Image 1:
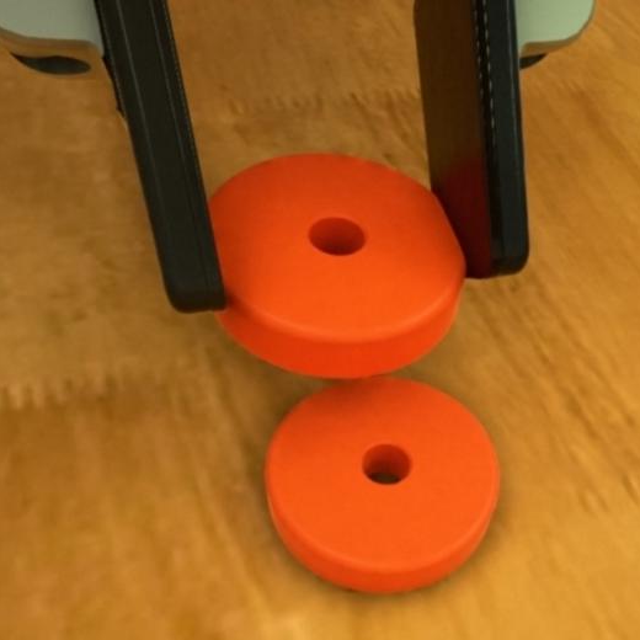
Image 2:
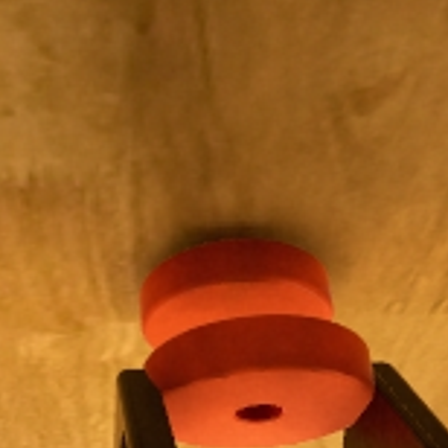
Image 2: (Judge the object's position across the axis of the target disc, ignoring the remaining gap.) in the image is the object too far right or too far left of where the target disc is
too far right
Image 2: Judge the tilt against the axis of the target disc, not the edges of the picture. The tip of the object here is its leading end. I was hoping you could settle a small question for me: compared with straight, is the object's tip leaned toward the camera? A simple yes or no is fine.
Yes
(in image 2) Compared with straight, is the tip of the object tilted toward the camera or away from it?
The tip is tilted 2° toward the camera.
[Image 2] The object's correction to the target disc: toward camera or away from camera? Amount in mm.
Away from camera, 21.9 mm.
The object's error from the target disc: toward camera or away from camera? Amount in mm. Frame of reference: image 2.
Toward camera, 21.9 mm.
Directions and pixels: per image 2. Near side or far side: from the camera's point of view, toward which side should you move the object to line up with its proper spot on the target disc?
Far side
